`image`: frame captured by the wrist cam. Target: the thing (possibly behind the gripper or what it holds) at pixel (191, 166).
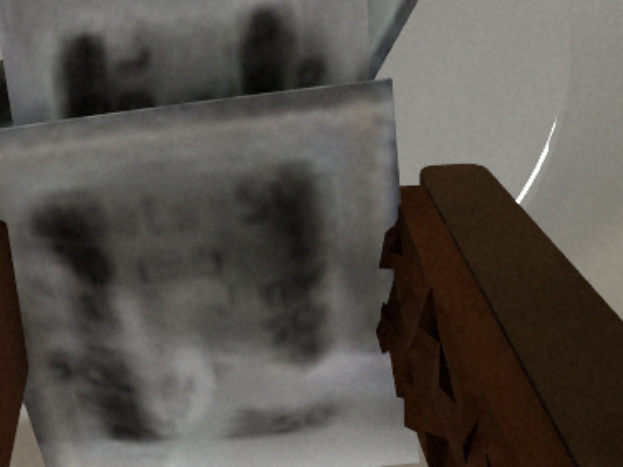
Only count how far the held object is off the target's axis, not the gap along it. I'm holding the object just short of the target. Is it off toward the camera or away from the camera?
It's off away from the camera.
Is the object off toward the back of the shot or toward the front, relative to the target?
Toward the back
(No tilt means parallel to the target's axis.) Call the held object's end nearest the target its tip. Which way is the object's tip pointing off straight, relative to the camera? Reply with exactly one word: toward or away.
toward
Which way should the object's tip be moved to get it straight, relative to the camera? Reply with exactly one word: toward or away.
away
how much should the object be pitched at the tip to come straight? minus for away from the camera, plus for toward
-8°
